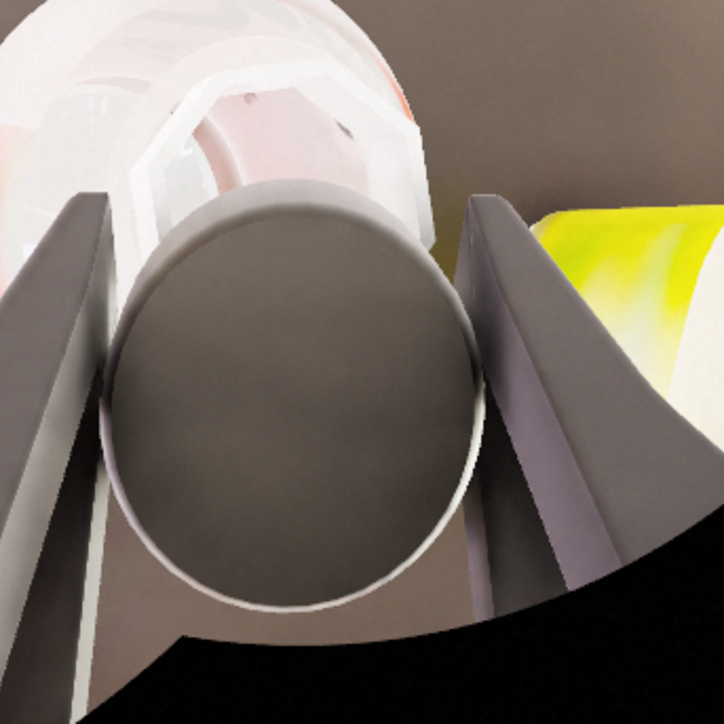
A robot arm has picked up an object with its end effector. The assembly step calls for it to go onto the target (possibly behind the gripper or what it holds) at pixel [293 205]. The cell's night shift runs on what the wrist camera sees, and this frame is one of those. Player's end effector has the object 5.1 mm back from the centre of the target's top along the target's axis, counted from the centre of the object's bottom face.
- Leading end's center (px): (287, 367)
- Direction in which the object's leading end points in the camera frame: [-0.04, -0.13, 0.99]
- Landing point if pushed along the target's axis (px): (274, 362)
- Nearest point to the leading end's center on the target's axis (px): (306, 204)
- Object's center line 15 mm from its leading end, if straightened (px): (331, 385)
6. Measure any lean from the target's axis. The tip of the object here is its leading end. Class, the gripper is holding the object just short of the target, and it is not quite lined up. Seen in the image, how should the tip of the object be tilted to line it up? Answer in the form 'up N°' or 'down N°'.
down 8°
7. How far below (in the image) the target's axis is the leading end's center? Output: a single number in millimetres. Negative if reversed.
14.1
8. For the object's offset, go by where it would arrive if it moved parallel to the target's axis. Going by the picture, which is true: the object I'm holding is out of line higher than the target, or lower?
lower
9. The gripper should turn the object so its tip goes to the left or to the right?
So the tip goes to the left.
